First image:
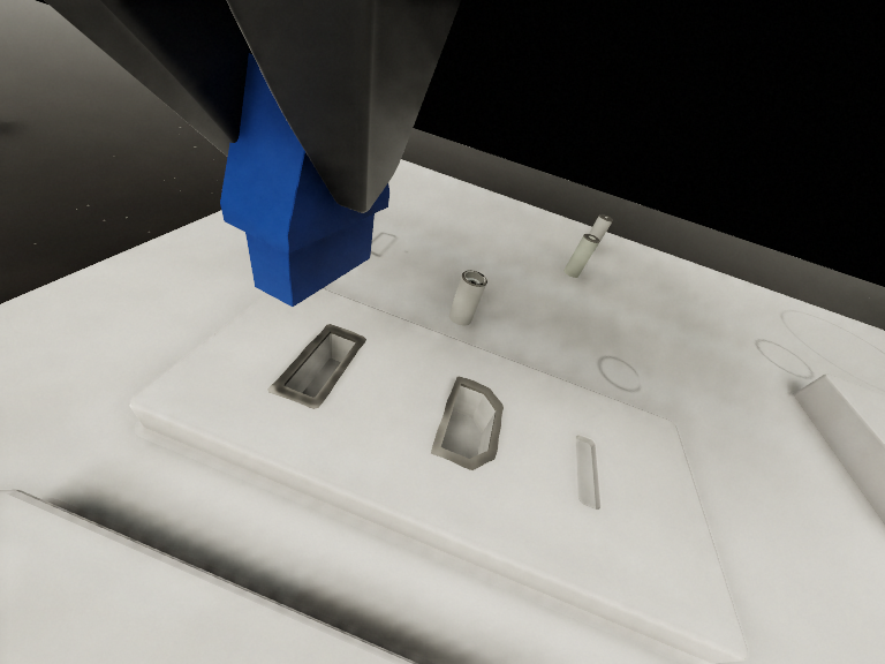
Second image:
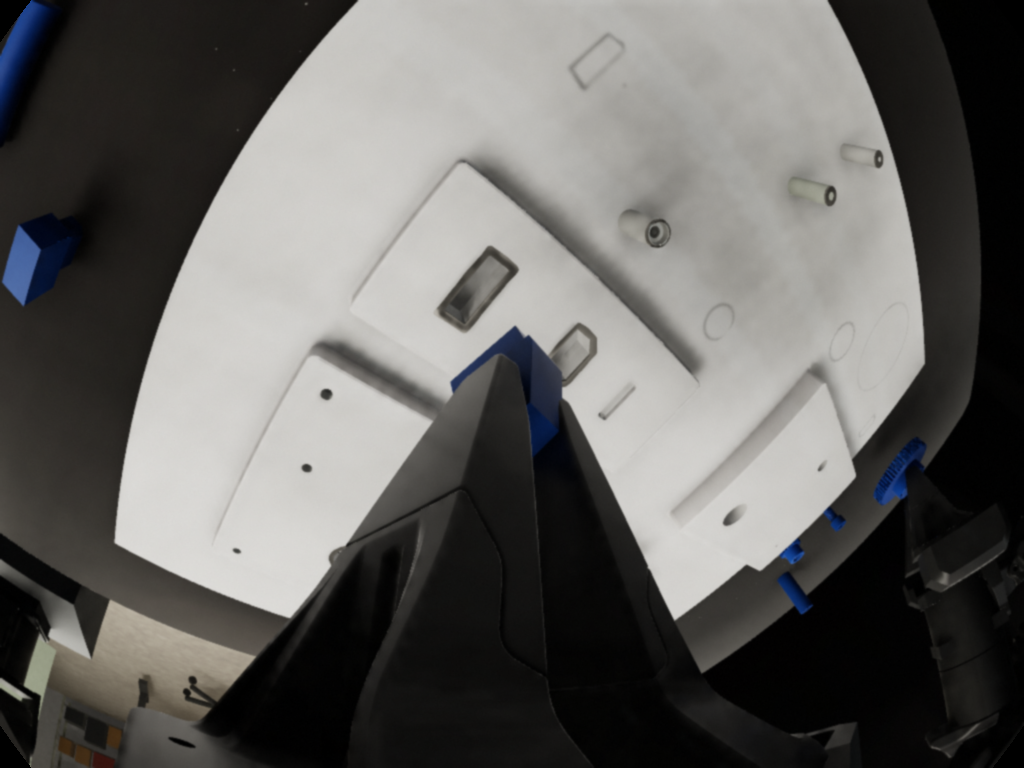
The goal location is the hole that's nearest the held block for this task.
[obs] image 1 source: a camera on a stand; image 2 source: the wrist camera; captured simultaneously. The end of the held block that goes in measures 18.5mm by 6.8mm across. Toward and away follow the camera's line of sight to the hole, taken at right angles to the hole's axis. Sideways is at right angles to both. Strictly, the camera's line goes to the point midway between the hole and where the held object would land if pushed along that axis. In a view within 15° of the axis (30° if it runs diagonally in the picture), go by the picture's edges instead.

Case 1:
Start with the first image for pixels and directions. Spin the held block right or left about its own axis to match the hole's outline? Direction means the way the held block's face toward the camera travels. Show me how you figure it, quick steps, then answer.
Across its leading end, its midline runs from [302, 262] to [336, 279]
Matched to the hole, that would run from [299, 263] to [338, 277]
So it's rolled about 10° left
Answer: Right
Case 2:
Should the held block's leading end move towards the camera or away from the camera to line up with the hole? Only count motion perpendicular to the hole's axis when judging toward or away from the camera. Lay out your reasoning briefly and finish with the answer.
The first image: leading end at [319, 270], hole at [323, 361]
The second image: leading end at [492, 364], hole at [476, 290]
Let g be the gap along the axis, d the offset away from the first image's camera, and s the offset to the right in the first image
s ≈ -0.6 mm
In the first image it looks 14.4 mm out along the axis: 0.65 g + 0.76 d = 14.4
In the second image it looks 15.3 mm out along the axis: 0.35 g - 0.77 d + 0.54 s = 15.3
Solving: g = 30.0 mm, d = -6.7 mm
Answer: Away
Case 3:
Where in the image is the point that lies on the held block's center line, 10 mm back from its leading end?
[318, 210]
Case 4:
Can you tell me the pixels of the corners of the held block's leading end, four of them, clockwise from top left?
[254, 286], [339, 243], [370, 258], [292, 307]
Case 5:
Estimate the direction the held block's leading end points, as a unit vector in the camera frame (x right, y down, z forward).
[-0.23, 0.72, 0.65]
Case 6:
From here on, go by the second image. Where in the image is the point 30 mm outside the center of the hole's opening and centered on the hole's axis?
[500, 336]
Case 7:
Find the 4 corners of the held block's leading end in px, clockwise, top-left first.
[449, 381], [515, 325], [534, 346], [470, 400]
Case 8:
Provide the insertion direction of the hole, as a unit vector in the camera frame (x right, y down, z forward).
[-0.24, -0.51, 0.83]
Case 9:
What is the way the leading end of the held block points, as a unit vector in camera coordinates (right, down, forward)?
[-0.24, -0.50, 0.84]
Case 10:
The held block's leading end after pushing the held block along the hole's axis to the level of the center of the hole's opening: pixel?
[470, 313]
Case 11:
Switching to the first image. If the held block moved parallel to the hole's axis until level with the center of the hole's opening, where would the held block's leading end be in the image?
[320, 384]
